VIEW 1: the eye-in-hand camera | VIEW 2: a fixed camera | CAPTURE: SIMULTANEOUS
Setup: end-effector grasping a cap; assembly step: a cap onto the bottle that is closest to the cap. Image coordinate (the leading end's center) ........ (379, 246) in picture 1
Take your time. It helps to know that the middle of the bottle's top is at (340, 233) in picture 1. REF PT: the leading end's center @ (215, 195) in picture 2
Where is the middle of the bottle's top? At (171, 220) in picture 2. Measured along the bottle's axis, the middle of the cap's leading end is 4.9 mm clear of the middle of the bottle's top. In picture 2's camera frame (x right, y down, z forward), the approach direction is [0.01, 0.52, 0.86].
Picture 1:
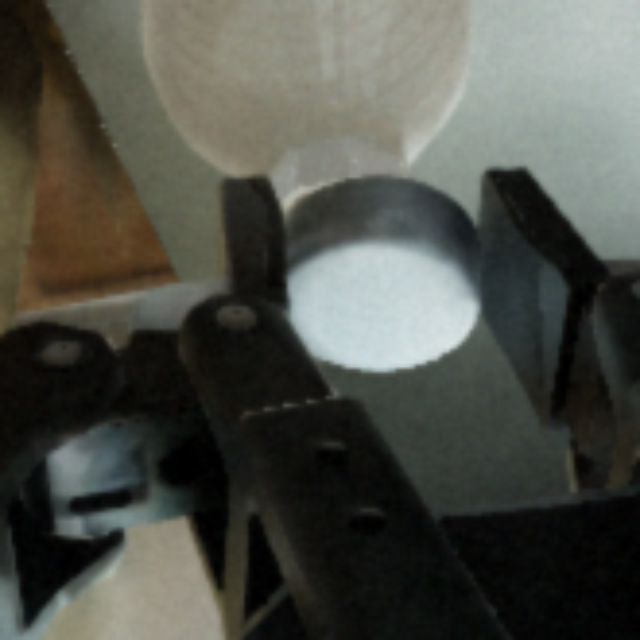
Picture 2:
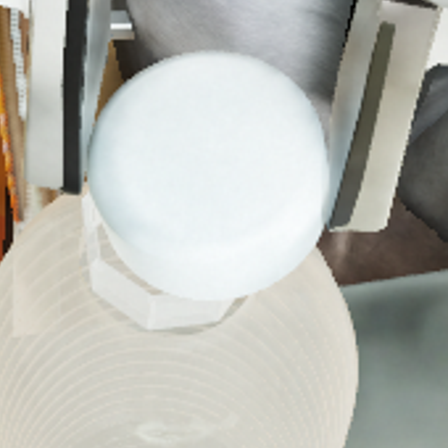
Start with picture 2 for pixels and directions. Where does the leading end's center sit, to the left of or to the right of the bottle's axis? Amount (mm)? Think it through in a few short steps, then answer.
Leading end at (215, 195), bottle at (171, 220)
Gap along the axis ≈ 4.9 mm
Pushed straight on, it lands at (212, 211)
Its miss has a component of 39.9 px to the right
Scale that way ≈ 7.5 px/mm
Offset = 39.9 / 7.5 = 5.3 mm
=> right, 5.3 mm
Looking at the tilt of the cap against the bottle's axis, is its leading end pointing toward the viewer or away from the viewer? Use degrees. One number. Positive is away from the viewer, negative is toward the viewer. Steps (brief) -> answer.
Leading end at (215, 195)
10 mm back along its center line: (204, 158)
If it were straight, that would be at (220, 160)
The difference has a component of 0.2 px away from the viewer
At about 7.09 px/mm, that's 0.2 / 7.09 = 0.0 mm
Its back end leans asin(0.0 / 10) = 0° that way
=> 0
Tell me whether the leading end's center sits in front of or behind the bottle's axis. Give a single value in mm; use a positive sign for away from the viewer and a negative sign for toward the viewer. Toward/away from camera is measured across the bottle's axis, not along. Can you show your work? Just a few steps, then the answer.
Picture 2: leading end at (215, 195), bottle at (171, 220)
Picture 1: leading end at (379, 246), bottle at (340, 233)
Let g be the gap along the axis, d the offset away from picture 2's camera, and s the offset to the right in picture 2
s ≈ 5.3 mm
In picture 2 it looks 3.8 mm out along the axis: 0.42 g + 0.91 d - 0.03 s = 3.8
In picture 1 it looks 2.9 mm out along the axis: 0.73 g - 0.67 d + 0.13 s = 2.9
Solving: g = 4.9 mm, d = 2.1 mm
=> 2.1
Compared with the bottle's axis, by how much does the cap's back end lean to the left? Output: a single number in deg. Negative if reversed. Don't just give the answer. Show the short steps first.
Leading end at (215, 195)
10 mm back along its center line: (204, 158)
If it were straight, that would be at (220, 160)
The difference has a component of 15.8 px to the left
At about 8.01 px/mm, that's 15.8 / 8.01 = 2.0 mm
Its back end leans asin(2.0 / 10) = 12° that way, so its leading end points to the right
=> 12
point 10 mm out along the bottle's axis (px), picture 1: (347, 282)
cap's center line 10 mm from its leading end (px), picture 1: (375, 296)
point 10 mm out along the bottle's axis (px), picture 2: (174, 187)
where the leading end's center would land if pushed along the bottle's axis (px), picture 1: (375, 223)
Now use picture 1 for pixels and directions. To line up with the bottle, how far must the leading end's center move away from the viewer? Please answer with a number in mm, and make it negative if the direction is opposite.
0.9
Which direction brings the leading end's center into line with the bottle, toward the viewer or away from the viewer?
away
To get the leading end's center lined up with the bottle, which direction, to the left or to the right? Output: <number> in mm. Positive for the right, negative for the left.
-5.6
